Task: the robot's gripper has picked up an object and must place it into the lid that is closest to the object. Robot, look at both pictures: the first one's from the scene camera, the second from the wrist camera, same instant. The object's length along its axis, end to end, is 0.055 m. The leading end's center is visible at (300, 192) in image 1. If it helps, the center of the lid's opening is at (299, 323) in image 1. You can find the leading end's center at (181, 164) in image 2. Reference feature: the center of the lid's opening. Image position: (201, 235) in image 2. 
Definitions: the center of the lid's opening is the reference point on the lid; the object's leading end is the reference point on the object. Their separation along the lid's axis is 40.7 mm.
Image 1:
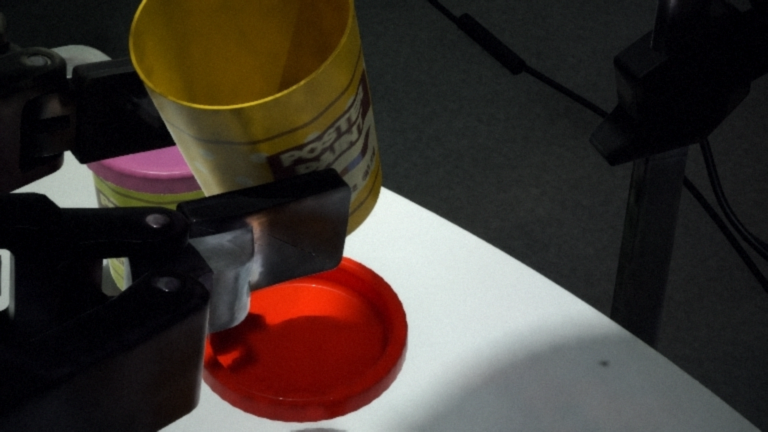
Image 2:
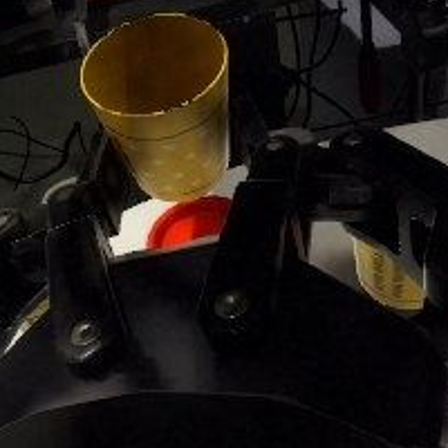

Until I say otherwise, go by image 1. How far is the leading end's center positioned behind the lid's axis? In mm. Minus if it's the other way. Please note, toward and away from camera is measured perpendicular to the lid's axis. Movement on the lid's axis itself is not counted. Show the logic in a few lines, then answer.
Image 1: leading end at (300, 192), lid at (299, 323)
Image 2: leading end at (181, 164), lid at (201, 235)
Let g be the gap along the axis, d the offset away from image 1's camera, and s the offset to the right in image 1
s ≈ 0.3 mm
In image 1 it looks 28.9 mm out along the axis: 0.7 g + 0.72 d = 28.9
In image 2 it looks -0.4 mm across the axis (right is positive): -0.82 d + 0.57 s = -0.4
Solving: g = 40.6 mm, d = 0.7 mm
Answer: +0.7
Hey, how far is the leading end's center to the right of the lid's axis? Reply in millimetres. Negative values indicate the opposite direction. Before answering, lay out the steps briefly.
Leading end at (300, 192), lid at (299, 323)
Gap along the axis ≈ 40.7 mm
Pushed straight in, it lands at (300, 320)
Its miss has a component of 1.3 px to the right
Scale that way ≈ 4.25 px/mm
Offset = 1.3 / 4.25 = 0.3 mm
Answer: +0.3
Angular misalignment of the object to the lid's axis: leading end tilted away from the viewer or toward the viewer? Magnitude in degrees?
9 degrees away
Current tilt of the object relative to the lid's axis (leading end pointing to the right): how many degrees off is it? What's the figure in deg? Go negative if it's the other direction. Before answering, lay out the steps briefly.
Leading end at (300, 192)
50 mm back along its center line: (247, 39)
If it were straight, that would be at (300, 11)
The difference has a component of 53.2 px to the left
At about 4.92 px/mm, that's 53.2 / 4.92 = 10.8 mm
Its rear end leans asin(10.8 / 50) = 12° that way, so its leading end points to the right
Answer: +12
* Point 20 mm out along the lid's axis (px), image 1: (299, 262)
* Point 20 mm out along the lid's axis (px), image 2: (193, 202)
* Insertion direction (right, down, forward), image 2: [0.24, 0.80, 0.55]
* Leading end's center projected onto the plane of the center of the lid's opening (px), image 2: (200, 234)
